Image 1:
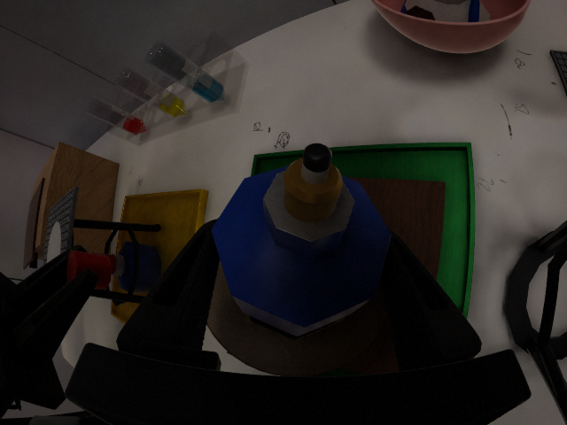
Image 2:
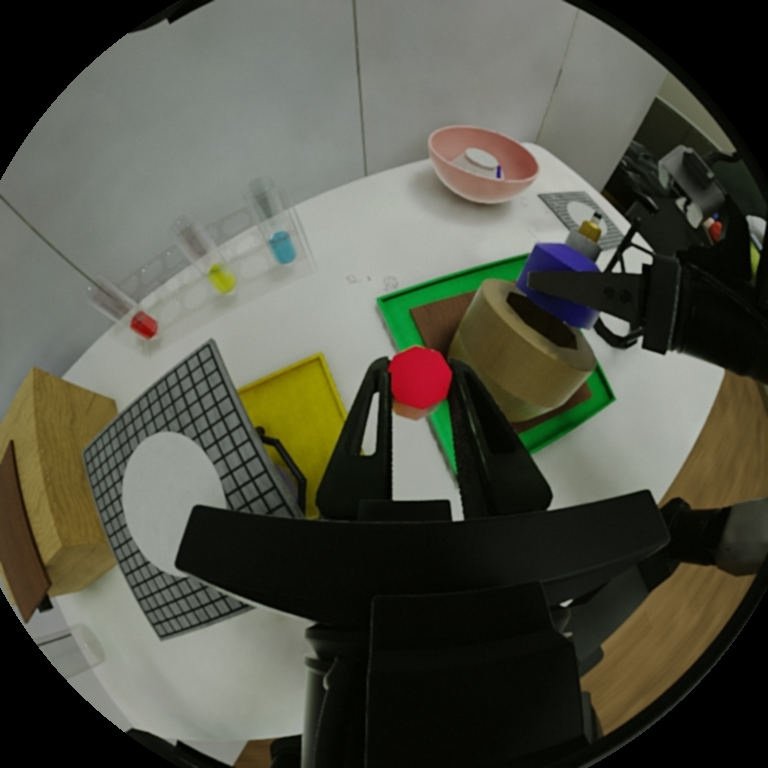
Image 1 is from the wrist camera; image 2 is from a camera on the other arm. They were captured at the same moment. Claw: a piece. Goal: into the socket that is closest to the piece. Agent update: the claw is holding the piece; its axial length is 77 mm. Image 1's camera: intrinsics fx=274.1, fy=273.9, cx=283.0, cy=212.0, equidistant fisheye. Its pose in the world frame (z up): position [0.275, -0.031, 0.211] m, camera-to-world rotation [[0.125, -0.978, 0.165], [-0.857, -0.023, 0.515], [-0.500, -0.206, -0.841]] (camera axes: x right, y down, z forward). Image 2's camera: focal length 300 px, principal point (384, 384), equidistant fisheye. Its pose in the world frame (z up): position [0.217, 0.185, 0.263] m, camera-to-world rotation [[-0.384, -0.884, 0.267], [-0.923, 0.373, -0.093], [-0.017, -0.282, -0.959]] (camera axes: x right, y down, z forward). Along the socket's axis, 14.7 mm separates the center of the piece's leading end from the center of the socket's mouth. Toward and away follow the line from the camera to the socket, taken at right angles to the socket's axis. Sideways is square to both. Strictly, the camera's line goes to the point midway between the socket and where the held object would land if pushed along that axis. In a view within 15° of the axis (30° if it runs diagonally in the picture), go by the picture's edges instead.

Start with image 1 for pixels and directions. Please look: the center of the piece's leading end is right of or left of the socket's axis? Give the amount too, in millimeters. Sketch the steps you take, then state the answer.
Leading end at (297, 264), socket at (296, 273)
Gap along the axis ≈ 14.7 mm
Pushed straight in, it lands at (296, 271)
Its miss has a component of 0.3 px right
Scale that way ≈ 1.89 px/mm
Offset = 0.3 / 1.89 = 0.2 mm
So: Right, 0.2 mm

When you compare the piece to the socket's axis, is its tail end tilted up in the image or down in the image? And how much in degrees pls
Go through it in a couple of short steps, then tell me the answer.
Leading end at (297, 264)
50 mm back along its center line: (307, 209)
If it were straight, that would be at (305, 219)
The difference has a component of 10.1 px up in the image
At about 2.85 px/mm, that's 10.1 / 2.85 = 3.5 mm
Its tail end leans asin(3.5 / 50) = 4° that way, so its leading end points down in the image
So: Up, 4 degrees

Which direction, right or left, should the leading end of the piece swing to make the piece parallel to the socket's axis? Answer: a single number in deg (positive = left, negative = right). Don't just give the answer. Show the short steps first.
Leading end at (297, 264)
50 mm back along its center line: (307, 209)
If it were straight, that would be at (305, 219)
The difference has a component of 2.9 px right
At about 3.16 px/mm, that's 2.9 / 3.16 = 0.9 mm
Its tail end leans asin(0.9 / 50) = 1° that way, so its leading end points left
So: -1
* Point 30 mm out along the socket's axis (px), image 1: (299, 255)
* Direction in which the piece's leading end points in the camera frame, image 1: [-0.02, 0.51, 0.86]
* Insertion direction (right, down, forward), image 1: [0.00, 0.45, 0.89]
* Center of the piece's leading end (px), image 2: (552, 303)
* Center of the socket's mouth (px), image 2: (543, 319)
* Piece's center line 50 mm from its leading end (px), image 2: (583, 245)
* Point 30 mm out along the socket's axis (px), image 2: (564, 287)
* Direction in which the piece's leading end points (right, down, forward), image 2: [-0.26, 0.72, 0.64]
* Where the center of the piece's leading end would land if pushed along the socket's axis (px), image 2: (542, 318)
